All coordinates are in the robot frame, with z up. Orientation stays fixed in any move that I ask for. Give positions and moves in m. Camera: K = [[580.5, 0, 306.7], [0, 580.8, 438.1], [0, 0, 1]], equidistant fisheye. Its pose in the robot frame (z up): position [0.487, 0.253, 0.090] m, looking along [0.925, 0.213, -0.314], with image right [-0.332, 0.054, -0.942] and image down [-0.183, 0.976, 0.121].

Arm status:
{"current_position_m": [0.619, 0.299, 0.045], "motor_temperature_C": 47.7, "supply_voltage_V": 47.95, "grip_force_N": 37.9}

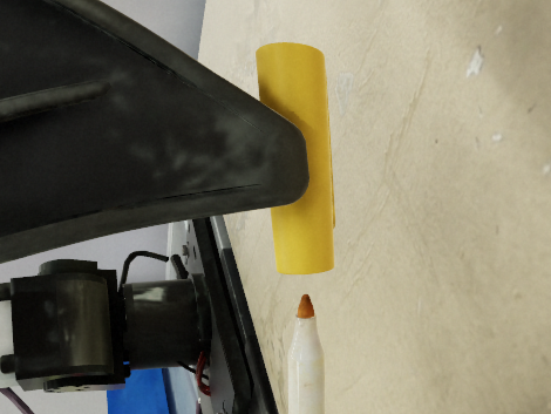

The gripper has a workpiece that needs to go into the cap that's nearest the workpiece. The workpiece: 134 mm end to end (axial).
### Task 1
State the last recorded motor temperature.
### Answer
47.7 C
